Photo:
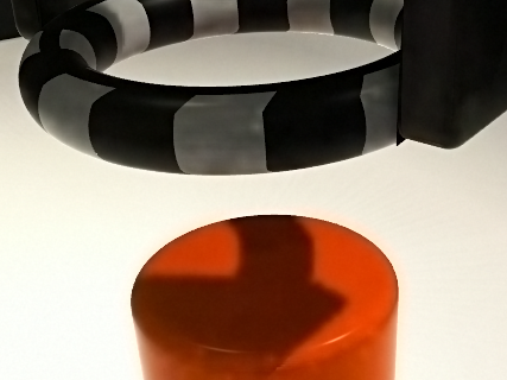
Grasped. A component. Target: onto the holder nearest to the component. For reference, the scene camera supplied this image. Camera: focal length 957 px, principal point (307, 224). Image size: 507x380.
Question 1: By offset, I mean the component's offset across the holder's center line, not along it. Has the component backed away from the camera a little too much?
Yes
